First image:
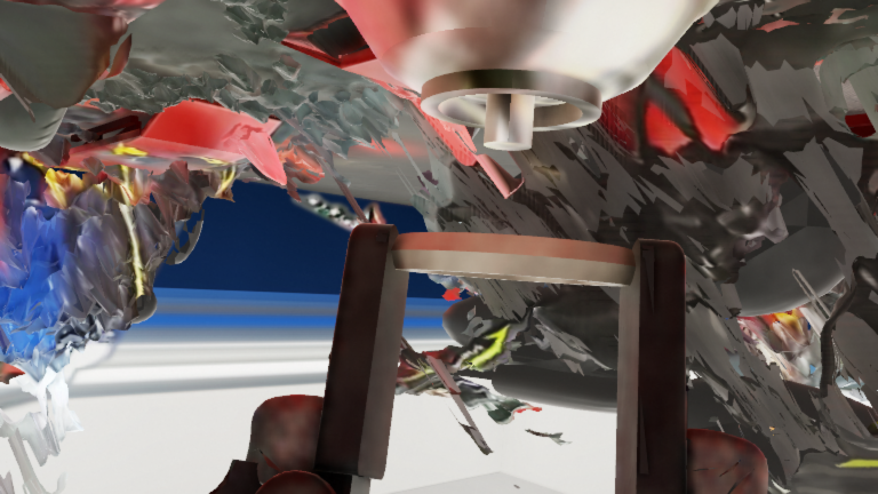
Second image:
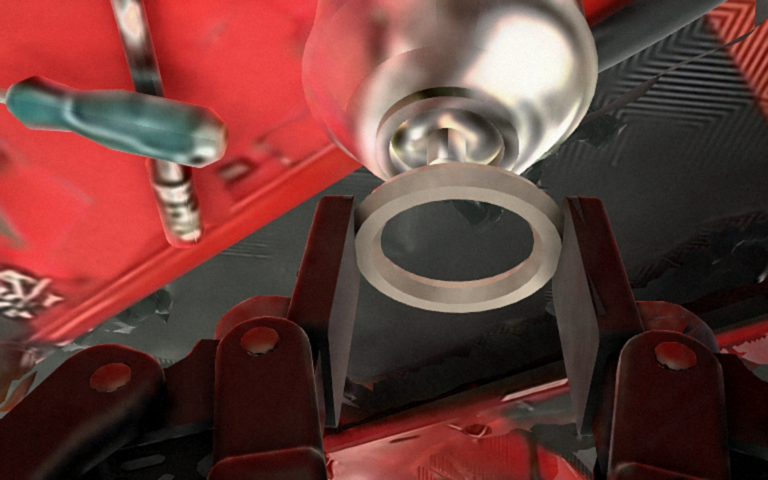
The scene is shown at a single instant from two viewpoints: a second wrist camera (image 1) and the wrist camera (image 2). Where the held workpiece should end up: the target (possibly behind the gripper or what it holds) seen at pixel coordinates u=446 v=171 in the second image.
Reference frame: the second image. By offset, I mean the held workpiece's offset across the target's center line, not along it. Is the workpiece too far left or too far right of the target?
right
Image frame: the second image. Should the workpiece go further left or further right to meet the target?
left
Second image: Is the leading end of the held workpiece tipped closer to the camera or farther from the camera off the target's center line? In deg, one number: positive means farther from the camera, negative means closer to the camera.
1.1
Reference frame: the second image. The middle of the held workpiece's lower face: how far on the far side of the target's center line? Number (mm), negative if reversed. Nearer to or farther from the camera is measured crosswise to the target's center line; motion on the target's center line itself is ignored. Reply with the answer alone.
-0.4
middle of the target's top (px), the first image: x=507, y=146
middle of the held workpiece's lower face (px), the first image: x=513, y=244
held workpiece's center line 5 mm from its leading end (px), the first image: x=511, y=274
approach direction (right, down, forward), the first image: [0.07, -1.00, 0.04]
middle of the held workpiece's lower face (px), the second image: x=456, y=233
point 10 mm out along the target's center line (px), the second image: x=446, y=208
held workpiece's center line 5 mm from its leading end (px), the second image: x=456, y=254
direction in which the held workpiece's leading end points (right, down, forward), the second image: [0.06, -0.78, 0.62]
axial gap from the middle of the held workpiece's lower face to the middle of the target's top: 16.4 mm
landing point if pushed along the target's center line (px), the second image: x=456, y=169
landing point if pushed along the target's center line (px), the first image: x=519, y=146
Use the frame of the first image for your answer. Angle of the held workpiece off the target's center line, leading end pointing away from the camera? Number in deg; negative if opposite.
1.1
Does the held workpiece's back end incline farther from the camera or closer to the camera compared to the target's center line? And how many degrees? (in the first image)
closer, 1.1°
